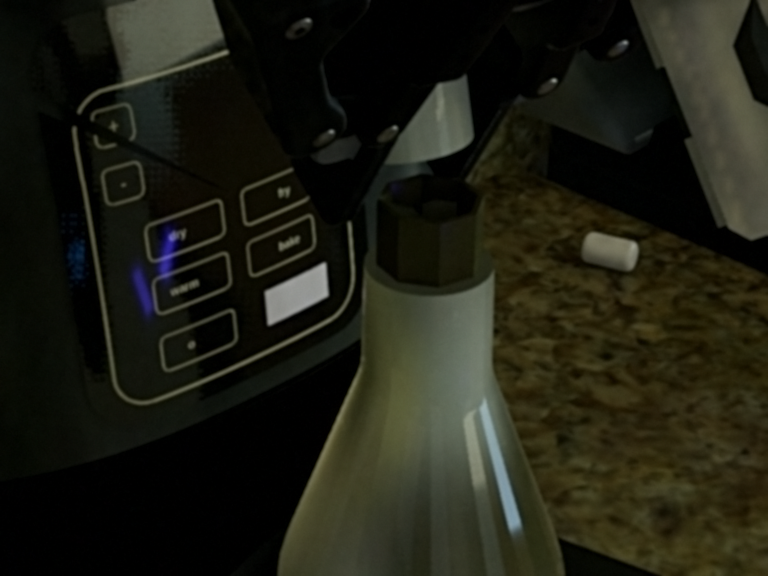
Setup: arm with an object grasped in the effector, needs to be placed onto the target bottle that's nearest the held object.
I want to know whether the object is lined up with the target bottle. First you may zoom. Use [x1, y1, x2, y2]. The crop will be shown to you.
[270, 0, 550, 280]
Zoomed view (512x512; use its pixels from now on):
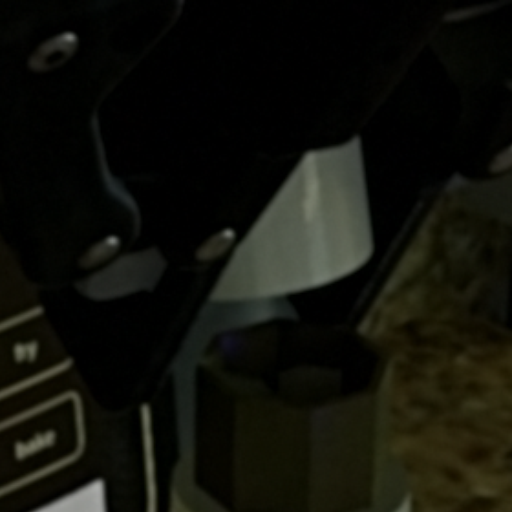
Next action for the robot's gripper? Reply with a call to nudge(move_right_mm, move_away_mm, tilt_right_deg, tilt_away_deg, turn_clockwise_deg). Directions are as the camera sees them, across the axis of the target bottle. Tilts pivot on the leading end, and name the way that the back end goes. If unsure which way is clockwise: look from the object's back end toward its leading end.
nudge(5.8, -4.4, 8, -9, 0)
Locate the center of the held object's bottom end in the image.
x=250, y=259
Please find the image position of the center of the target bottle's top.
x=294, y=363
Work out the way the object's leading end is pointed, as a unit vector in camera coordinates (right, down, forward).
[0.12, 0.92, 0.37]
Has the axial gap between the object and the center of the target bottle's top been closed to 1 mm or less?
no
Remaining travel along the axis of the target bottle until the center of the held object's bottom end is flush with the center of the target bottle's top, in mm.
12 mm
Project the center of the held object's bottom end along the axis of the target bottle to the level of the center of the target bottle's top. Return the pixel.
x=249, y=346
